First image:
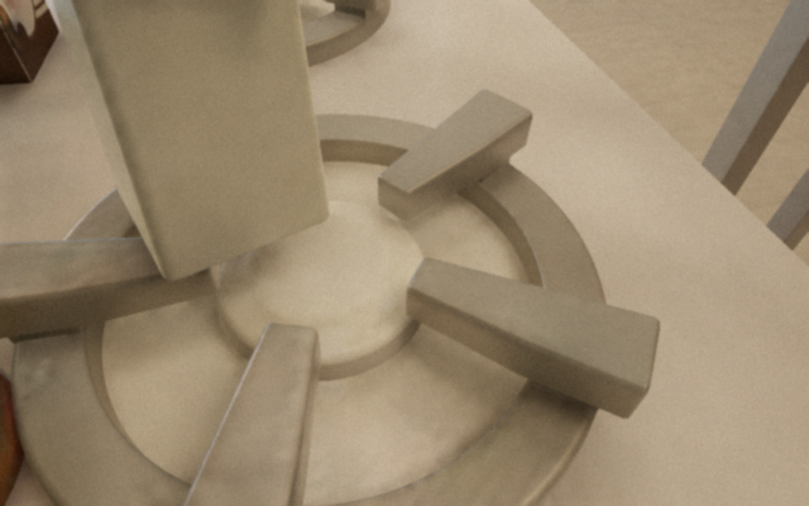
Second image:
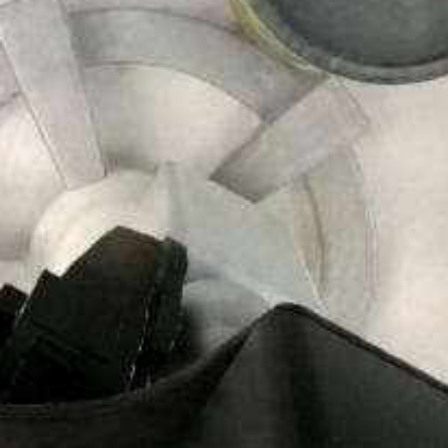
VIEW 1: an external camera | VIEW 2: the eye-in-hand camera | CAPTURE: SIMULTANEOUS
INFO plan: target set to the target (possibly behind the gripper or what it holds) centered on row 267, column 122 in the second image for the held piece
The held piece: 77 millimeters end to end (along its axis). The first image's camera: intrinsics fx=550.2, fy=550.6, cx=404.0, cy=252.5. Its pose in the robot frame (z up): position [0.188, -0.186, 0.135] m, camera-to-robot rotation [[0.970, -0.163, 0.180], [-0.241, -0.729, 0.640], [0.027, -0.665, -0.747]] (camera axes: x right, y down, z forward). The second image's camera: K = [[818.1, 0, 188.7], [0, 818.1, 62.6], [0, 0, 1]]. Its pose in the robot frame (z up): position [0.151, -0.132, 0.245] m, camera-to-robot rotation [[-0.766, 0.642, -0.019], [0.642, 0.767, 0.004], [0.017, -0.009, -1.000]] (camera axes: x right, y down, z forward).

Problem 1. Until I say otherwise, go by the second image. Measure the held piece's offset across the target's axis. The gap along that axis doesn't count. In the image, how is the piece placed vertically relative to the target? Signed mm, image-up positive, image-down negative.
+7 mm
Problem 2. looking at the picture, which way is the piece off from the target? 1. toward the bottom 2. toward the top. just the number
2
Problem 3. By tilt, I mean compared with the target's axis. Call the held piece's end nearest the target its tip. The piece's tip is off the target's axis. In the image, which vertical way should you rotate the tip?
Down
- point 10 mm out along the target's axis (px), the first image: [317, 231]
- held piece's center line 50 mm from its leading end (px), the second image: [210, 341]
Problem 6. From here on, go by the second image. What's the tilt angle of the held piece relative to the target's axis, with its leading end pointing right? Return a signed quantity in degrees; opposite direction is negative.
-1.6
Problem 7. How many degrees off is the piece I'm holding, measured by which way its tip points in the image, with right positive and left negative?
-1.6°
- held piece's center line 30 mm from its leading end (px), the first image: [188, 63]
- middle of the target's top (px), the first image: [321, 261]
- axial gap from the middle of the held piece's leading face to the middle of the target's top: 16 mm
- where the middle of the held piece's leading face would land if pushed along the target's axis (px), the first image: [238, 255]
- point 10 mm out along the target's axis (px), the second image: [119, 278]
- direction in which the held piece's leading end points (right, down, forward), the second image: [-0.05, -0.06, 1.00]
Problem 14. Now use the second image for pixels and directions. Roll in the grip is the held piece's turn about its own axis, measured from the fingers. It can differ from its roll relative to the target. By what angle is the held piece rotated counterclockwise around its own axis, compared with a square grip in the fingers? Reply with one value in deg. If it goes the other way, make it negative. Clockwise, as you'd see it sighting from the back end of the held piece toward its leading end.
0.0
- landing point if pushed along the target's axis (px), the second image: [193, 239]
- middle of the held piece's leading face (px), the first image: [223, 203]
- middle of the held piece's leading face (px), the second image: [195, 253]
